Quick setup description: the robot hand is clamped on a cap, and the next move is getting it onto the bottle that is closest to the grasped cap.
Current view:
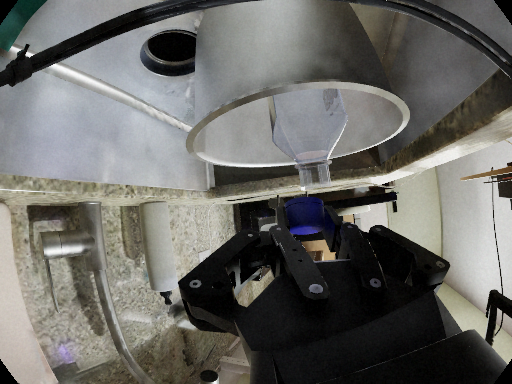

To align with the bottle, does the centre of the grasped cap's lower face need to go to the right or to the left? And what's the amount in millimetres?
12.1 mm right

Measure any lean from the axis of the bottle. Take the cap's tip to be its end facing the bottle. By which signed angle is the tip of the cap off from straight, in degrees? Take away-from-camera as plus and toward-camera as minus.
+21.2°

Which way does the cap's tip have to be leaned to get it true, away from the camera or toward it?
Toward

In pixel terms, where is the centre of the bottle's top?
[316, 188]

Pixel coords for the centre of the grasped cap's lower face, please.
[303, 204]

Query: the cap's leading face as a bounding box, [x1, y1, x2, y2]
[284, 196, 322, 211]

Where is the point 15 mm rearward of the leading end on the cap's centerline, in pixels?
[305, 222]

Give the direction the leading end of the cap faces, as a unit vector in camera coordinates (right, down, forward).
[0.01, -0.91, 0.42]

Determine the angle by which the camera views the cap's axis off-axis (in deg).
69.0

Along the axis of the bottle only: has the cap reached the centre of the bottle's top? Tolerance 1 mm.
no

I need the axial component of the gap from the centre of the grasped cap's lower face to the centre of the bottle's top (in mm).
11.6

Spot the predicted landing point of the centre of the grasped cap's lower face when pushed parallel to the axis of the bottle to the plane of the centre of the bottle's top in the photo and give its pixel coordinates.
[302, 190]

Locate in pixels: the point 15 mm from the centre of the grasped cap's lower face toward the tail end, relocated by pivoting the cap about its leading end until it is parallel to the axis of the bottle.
[305, 222]
